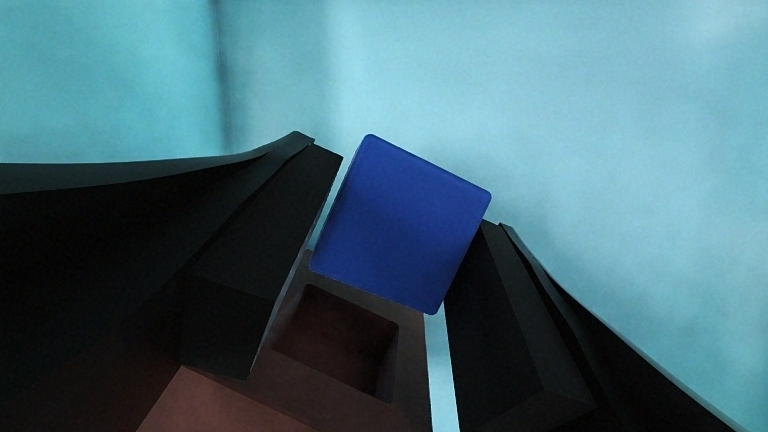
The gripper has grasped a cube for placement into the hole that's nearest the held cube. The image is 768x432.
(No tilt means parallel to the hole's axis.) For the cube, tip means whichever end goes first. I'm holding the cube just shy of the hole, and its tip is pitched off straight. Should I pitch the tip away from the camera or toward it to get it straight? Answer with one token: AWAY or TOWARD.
AWAY
